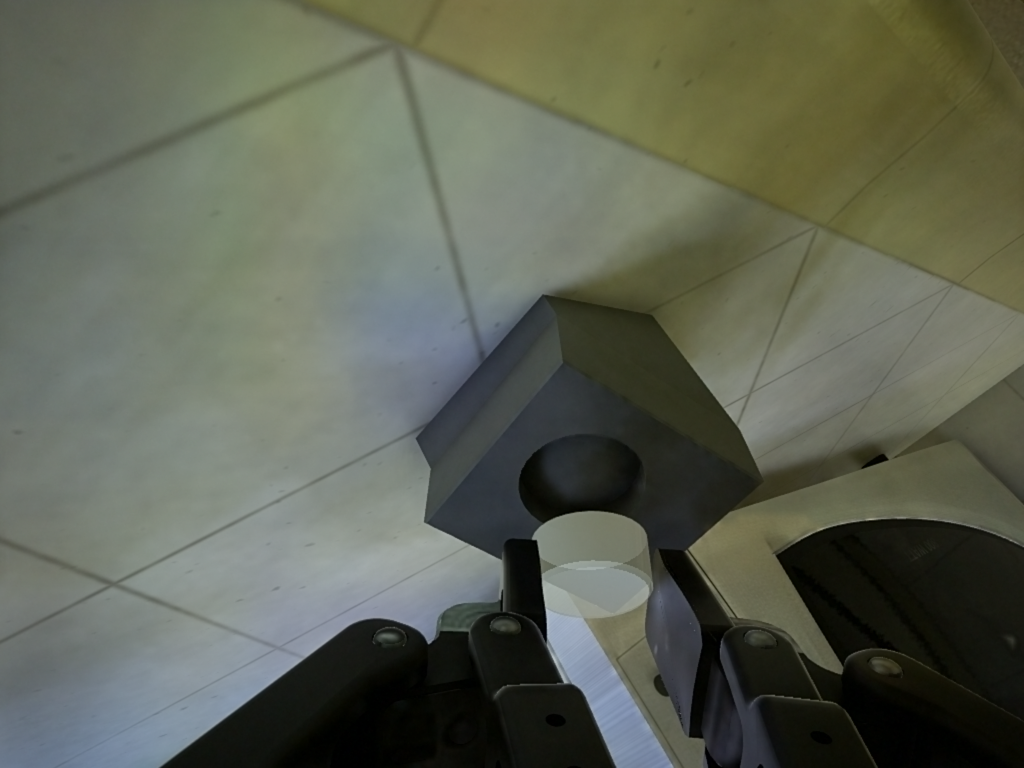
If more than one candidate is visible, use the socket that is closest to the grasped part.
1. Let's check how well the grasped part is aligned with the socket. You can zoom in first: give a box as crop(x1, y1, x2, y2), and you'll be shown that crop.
crop(460, 400, 750, 690)
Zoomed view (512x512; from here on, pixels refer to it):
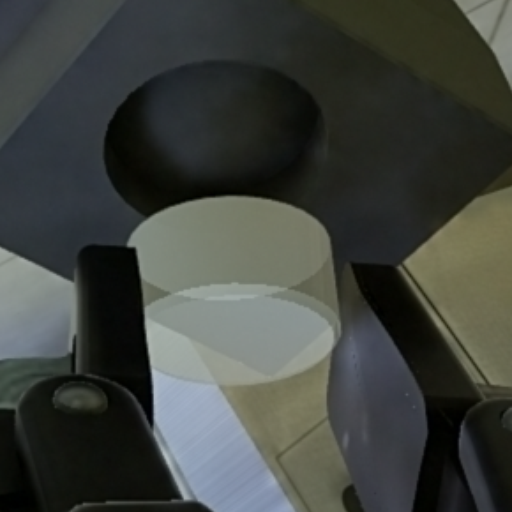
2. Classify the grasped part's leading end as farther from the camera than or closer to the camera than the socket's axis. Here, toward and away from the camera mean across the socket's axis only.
Farther
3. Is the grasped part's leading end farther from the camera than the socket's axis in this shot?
Yes
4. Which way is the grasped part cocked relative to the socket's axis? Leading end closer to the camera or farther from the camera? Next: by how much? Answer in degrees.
15 degrees closer
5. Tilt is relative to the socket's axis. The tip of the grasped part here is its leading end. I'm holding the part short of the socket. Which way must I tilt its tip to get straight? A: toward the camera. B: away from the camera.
B
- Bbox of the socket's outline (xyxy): [103, 59, 327, 232]
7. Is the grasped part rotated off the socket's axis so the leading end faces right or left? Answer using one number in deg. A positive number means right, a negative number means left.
4
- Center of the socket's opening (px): (215, 150)
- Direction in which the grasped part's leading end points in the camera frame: [0.01, -0.74, 0.67]
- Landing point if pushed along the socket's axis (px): (222, 211)
